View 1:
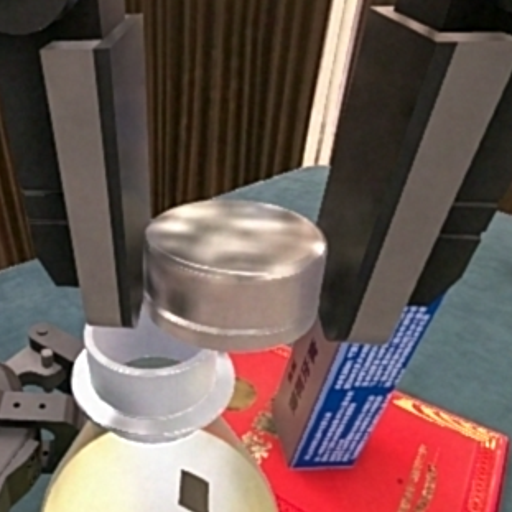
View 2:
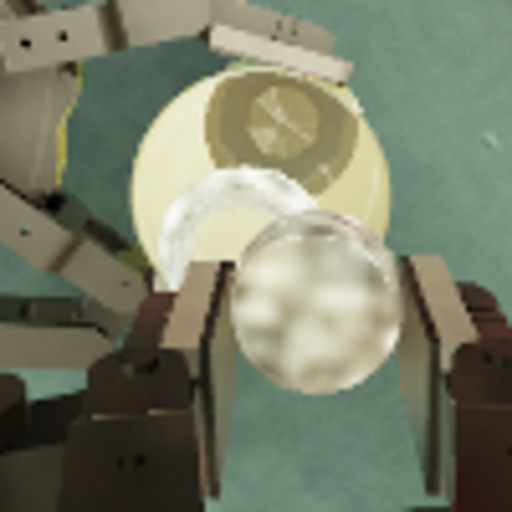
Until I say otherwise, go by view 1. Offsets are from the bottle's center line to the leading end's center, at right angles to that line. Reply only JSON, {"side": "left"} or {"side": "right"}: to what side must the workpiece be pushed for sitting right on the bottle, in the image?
{"side": "left"}
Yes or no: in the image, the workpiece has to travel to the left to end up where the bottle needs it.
Yes
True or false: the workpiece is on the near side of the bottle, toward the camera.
True
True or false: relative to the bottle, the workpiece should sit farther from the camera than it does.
True
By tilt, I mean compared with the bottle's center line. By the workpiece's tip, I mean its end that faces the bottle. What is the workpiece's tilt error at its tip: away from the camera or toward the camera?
The tip is off by 2° toward the camera.
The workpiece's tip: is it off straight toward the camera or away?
Toward, by 2°.
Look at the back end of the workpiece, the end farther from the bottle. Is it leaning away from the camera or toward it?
Away
